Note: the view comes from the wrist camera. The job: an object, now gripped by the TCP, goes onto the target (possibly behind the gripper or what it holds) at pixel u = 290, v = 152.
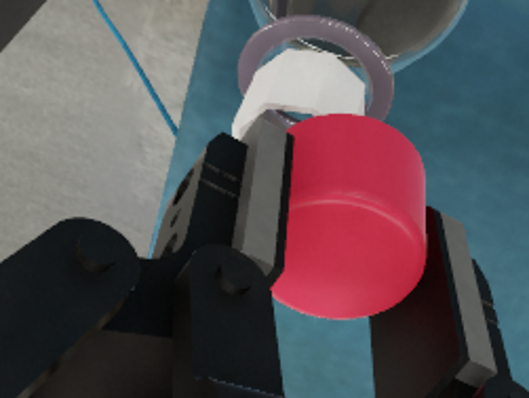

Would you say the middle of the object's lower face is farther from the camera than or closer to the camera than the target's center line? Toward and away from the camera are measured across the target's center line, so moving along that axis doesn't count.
Closer
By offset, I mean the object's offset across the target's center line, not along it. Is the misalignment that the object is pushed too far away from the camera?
No
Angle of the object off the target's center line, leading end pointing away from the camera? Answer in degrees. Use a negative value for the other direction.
2
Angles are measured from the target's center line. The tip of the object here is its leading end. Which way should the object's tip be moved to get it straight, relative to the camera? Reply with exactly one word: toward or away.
toward
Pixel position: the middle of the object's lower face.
(343,177)
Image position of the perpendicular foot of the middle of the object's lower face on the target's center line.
(283,173)
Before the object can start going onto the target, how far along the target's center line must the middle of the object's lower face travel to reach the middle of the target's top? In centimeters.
0.59 cm
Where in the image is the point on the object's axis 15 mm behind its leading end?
(338,238)
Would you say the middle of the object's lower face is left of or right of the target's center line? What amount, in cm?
1.11 cm right
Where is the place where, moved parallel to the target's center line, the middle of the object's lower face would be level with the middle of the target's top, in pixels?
(349,156)
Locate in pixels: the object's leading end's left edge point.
(264,159)
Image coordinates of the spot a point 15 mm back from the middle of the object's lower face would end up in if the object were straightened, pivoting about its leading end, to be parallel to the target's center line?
(327,238)
